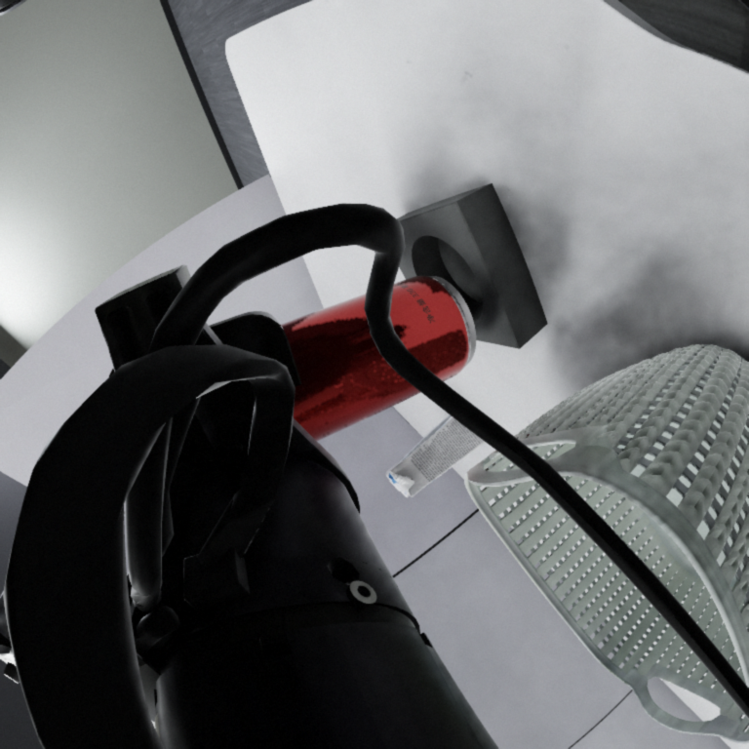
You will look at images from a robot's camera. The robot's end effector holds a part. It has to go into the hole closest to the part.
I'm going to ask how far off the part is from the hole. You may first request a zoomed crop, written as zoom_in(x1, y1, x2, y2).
zoom_in(290, 190, 640, 540)
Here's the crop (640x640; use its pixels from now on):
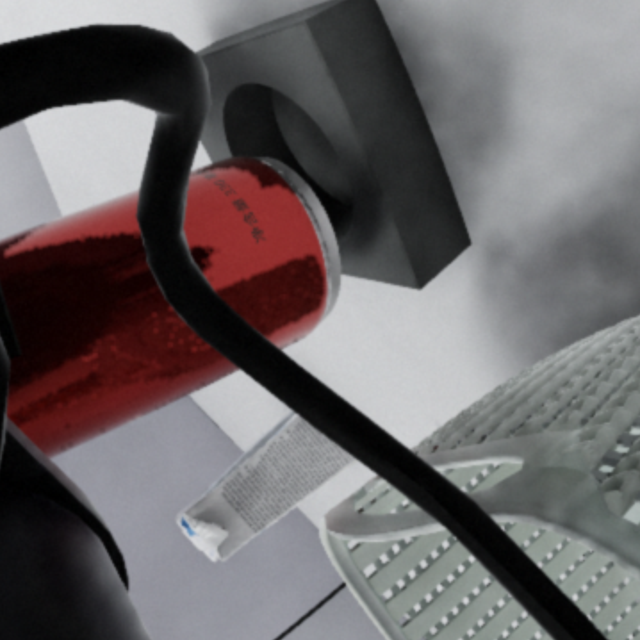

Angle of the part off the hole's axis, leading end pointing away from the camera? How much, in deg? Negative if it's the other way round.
+4.9

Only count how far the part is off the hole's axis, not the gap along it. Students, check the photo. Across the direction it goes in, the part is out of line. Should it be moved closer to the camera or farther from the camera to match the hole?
Farther

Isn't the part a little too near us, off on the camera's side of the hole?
Yes

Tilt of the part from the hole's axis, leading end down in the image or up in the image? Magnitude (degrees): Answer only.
down, 12.1 deg

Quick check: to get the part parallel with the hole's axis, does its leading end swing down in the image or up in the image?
up
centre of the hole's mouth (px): (284, 166)
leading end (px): (285, 240)
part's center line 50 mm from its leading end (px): (139, 300)
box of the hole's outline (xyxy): [223, 83, 353, 243]
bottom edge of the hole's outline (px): (337, 242)
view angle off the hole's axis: 60.1 deg
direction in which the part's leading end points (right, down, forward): [0.87, -0.38, 0.31]
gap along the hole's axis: 21.1 mm
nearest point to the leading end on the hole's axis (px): (236, 198)
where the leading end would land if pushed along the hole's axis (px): (333, 205)
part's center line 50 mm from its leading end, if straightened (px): (154, 336)
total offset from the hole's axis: 22.2 mm
